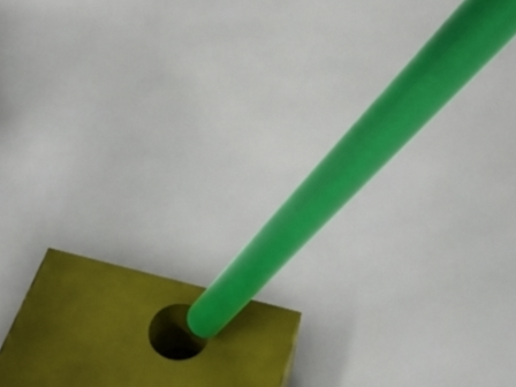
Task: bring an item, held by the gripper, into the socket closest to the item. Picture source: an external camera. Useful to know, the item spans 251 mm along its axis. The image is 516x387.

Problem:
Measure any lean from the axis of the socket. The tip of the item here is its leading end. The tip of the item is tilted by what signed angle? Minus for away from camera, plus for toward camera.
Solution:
-11°
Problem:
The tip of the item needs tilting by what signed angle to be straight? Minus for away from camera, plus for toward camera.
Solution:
+11°
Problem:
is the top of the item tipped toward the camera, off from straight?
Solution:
yes
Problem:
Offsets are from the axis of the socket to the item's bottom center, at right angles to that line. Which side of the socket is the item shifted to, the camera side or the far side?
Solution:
The far side, 1.0 mm.
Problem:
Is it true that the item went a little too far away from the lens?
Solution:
Yes
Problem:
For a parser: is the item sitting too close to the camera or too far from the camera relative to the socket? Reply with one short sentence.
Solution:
It is too far from the camera.
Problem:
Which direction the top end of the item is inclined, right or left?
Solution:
It is inclined to the right.
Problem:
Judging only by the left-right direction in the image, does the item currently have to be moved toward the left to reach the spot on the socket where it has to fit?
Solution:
Yes
